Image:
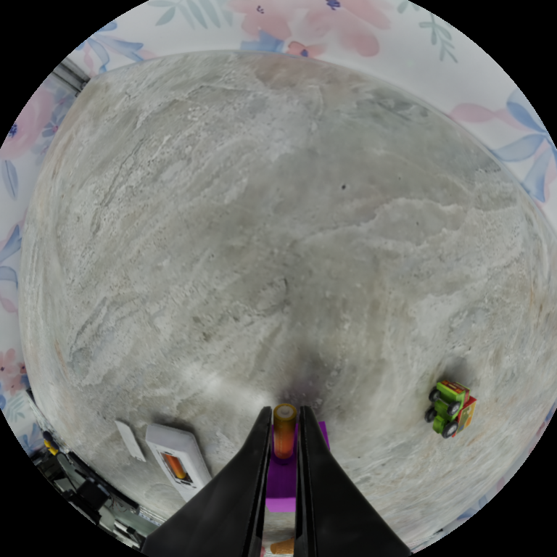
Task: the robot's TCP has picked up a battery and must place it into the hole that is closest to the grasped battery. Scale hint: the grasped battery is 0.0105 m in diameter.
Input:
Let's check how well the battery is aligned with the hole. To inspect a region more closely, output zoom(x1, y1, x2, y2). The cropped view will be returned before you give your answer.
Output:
zoom(240, 380, 340, 480)
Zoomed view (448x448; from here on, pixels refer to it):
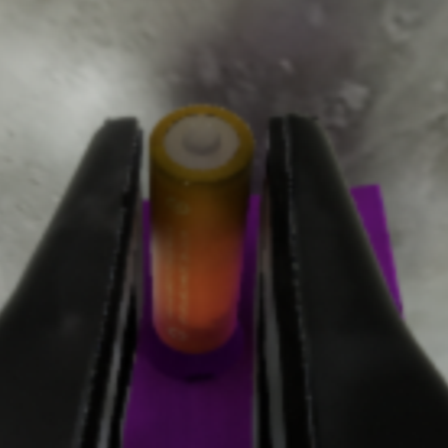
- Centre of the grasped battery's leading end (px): [194, 322]
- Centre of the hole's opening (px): [193, 340]
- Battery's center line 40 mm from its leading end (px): [201, 157]
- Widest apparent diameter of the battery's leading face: 82 px
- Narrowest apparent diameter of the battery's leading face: 65 px
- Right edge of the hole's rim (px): [244, 334]
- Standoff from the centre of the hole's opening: 2 mm
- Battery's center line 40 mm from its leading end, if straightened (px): [175, 152]
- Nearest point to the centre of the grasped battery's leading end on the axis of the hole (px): [192, 335]
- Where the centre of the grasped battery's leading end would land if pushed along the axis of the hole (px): [195, 328]

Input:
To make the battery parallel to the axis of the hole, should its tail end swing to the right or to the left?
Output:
Left

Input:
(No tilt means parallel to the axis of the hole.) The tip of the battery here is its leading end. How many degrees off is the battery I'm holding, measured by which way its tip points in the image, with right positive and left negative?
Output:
-4°

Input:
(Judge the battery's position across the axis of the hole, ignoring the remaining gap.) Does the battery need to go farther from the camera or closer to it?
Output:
Closer to the camera, by 2 mm.

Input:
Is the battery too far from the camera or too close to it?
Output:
Too far from the camera, by 2 mm.
